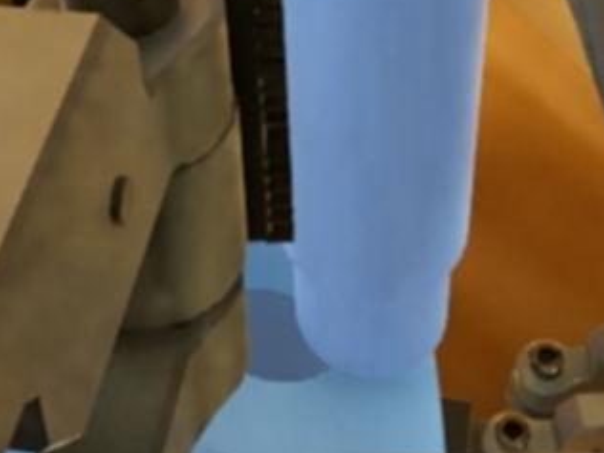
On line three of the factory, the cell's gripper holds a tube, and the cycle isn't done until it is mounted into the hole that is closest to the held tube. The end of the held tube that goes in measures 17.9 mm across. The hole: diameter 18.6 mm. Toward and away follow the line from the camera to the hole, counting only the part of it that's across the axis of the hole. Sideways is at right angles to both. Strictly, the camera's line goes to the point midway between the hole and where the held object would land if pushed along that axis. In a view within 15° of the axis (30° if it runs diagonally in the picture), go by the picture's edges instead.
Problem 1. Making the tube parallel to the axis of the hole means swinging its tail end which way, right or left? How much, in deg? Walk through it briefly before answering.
Bottom at [370, 311]
50 mm back along its center line: [374, 48]
If it were straight, that would be at [470, 58]
The difference has a component of 94.5 px left
At about 10.35 px/mm, that's 94.5 / 10.35 = 9.1 mm
Its tail end leans asin(9.1 / 50) = 10° that way, so its bottom points right
Answer: right, 10 deg
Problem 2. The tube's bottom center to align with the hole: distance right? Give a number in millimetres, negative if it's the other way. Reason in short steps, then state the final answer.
Bottom at [370, 311], hole at [277, 308]
Gap along the axis ≈ 2.9 mm
Pushed straight in, it lands at [365, 323]
Its miss has a component of 88.2 px right
Scale that way ≈ 8.39 px/mm
Offset = 88.2 / 8.39 = 10.5 mm
Answer: -10.5
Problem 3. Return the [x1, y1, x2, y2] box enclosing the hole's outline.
[201, 239, 353, 382]
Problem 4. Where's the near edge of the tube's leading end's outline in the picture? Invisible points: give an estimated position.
[349, 378]
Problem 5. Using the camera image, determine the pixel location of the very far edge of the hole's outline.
[301, 245]
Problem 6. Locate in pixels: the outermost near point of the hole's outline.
[252, 375]
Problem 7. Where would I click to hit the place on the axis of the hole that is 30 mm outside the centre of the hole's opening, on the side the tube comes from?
[321, 170]
